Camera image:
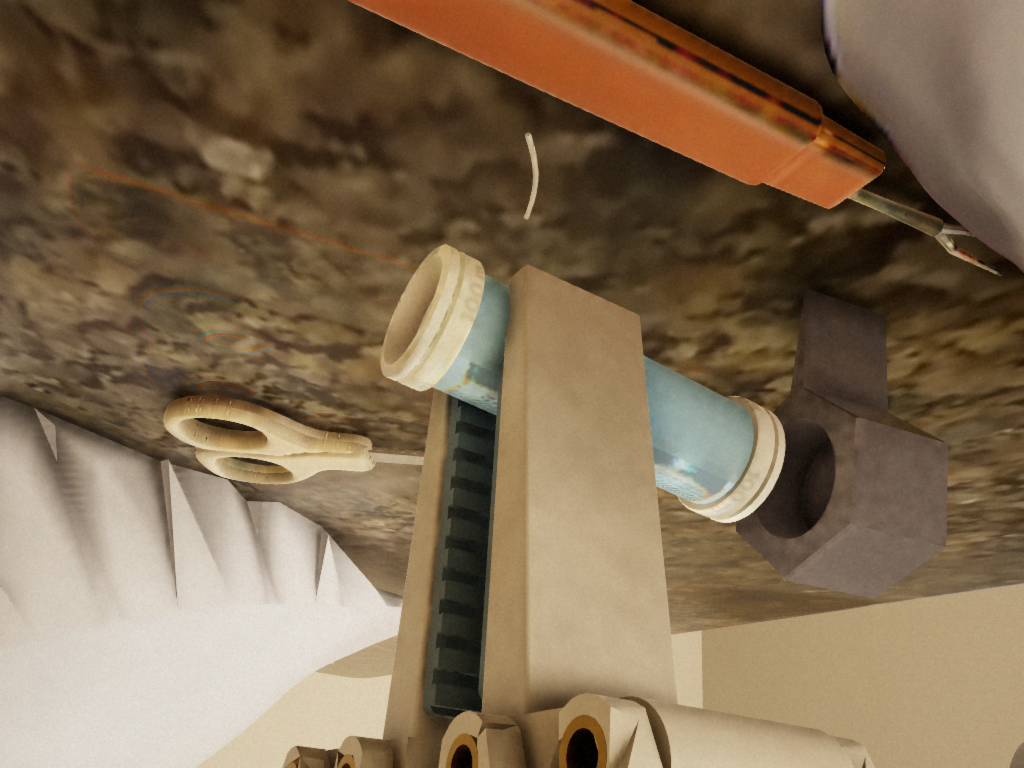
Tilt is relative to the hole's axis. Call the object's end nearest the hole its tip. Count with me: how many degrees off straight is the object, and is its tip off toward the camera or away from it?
4 degrees, away from the camera.
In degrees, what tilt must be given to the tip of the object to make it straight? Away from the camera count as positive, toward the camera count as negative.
-4°
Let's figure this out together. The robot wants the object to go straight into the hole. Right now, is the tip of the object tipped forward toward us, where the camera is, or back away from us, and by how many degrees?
Back away from us, 4 degrees.
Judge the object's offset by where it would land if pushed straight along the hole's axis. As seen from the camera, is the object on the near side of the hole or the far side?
near
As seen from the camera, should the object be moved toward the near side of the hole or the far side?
far
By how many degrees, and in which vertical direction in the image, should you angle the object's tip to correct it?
9° up
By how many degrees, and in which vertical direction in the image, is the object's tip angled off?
9° down
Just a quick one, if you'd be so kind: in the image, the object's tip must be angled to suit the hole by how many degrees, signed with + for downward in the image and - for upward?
-9°
